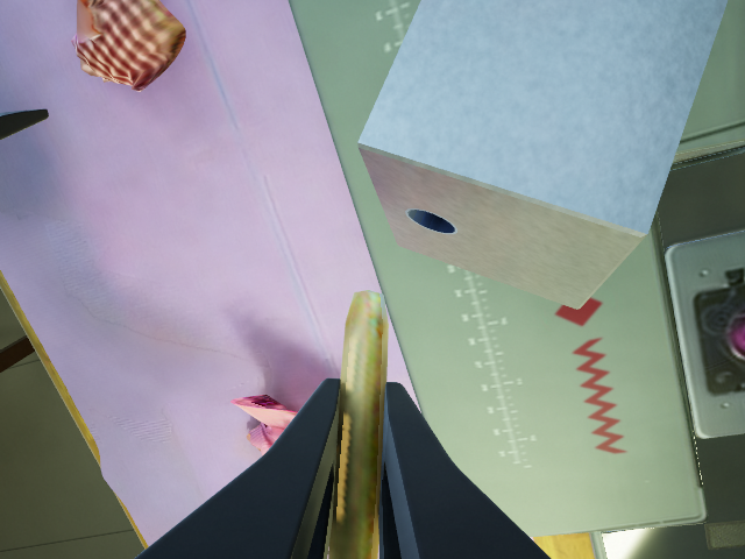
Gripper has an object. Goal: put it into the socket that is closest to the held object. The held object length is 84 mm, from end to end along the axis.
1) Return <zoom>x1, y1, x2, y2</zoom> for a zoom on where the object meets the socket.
<zoom>220, 80, 600, 460</zoom>
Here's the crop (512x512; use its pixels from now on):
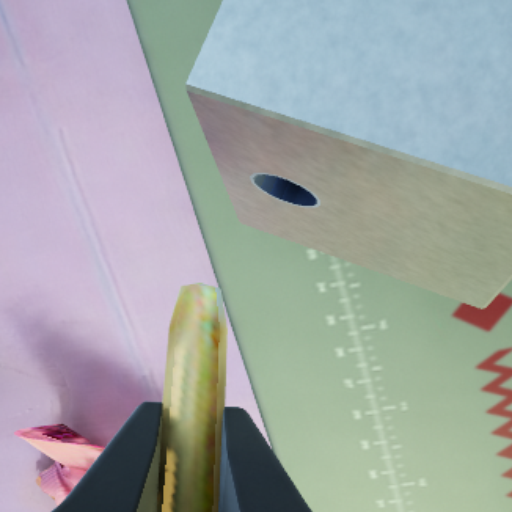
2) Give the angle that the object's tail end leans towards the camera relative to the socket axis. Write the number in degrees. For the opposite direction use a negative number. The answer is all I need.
0
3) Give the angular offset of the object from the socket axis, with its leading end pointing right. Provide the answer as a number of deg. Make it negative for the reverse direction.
-19
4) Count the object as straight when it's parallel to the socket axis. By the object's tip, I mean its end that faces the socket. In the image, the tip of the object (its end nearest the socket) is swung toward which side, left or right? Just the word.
left
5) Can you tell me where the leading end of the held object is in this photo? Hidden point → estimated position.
[201, 282]
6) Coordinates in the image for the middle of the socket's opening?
[285, 190]
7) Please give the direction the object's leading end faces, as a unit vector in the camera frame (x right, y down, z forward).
[0.06, -0.99, 0.16]
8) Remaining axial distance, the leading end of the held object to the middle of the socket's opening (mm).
17.9 mm
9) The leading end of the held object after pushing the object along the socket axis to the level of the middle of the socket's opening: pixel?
[246, 174]
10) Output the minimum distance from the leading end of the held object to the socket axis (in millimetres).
6.3
